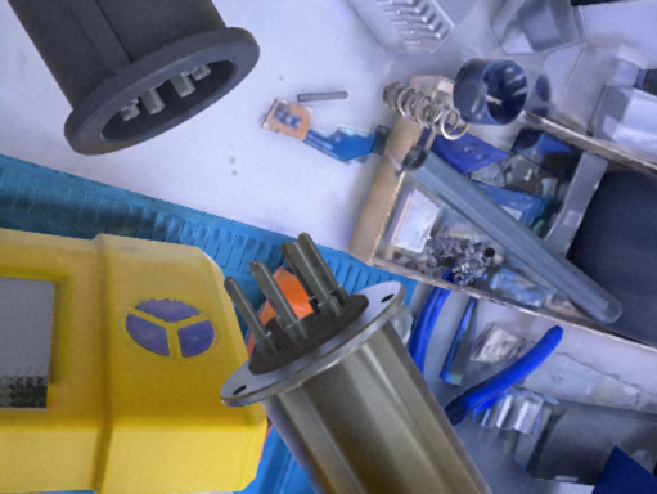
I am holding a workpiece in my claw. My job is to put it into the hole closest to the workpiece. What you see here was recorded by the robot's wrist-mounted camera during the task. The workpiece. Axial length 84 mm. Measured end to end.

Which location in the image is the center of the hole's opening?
(170, 103)
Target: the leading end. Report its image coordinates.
(262, 256)
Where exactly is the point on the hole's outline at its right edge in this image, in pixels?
(235, 67)
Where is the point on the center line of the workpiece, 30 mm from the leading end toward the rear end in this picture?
(374, 442)
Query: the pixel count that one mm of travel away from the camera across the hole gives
1.8
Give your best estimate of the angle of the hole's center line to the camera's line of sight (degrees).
76.0°
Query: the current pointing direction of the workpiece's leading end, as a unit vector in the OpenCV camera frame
[-0.51, -0.86, -0.08]
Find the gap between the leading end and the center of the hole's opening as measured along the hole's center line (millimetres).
25.4 mm
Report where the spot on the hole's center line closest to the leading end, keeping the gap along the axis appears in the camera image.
(261, 255)
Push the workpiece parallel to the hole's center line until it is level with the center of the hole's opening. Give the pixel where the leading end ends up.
(164, 90)
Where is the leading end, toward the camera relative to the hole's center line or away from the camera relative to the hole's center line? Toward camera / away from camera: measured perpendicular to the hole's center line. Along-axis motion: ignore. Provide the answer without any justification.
Toward
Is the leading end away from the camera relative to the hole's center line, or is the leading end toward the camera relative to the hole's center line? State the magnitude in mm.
Toward, 7.4 mm
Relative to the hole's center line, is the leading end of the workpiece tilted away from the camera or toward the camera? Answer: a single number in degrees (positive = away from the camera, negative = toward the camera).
-0.5
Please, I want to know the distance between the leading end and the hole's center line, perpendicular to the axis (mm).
7.4 mm
